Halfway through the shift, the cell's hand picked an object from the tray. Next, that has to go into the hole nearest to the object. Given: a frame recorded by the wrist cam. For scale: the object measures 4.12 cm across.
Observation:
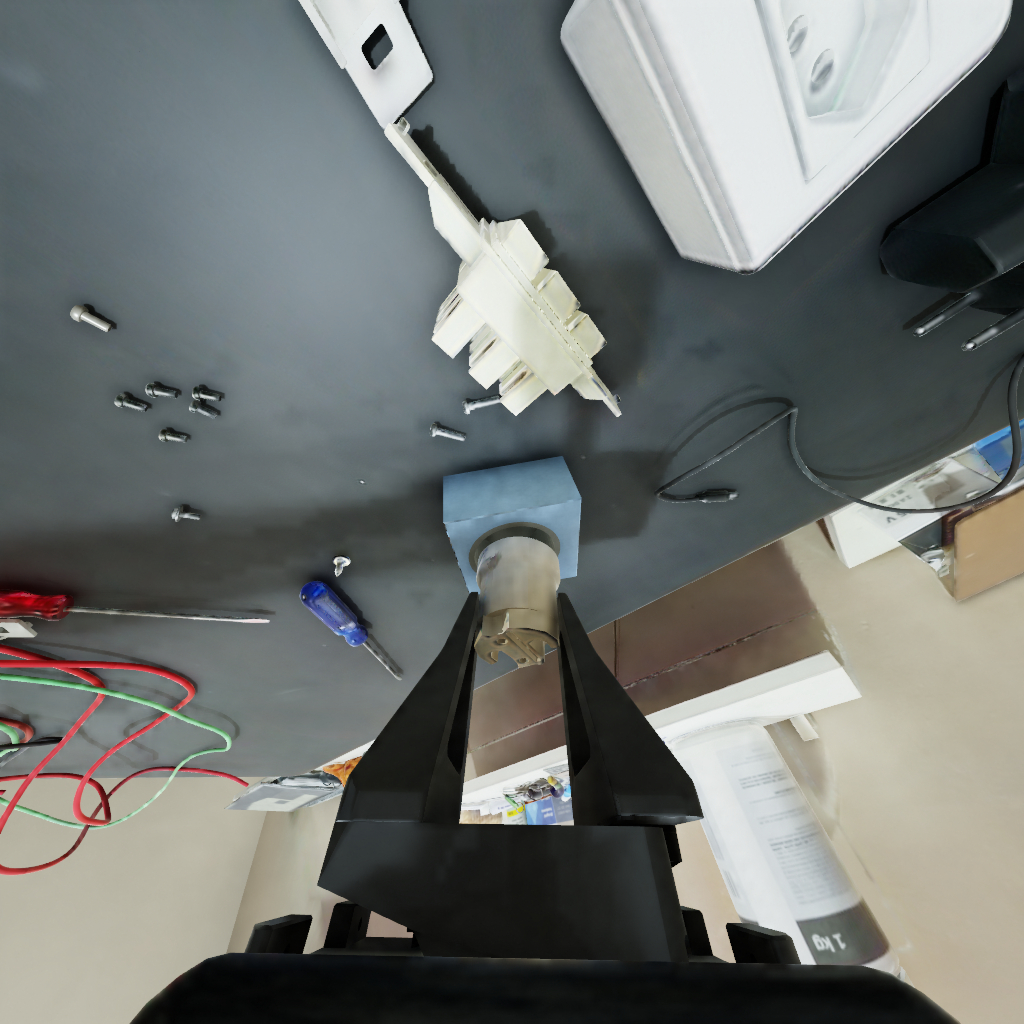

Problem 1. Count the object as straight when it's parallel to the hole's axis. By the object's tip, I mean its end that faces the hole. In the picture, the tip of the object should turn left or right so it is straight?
left
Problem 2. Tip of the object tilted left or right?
Right
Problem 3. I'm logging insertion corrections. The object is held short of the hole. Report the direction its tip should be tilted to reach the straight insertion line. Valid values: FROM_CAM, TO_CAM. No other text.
TO_CAM
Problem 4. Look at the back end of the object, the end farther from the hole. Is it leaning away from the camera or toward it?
Toward it
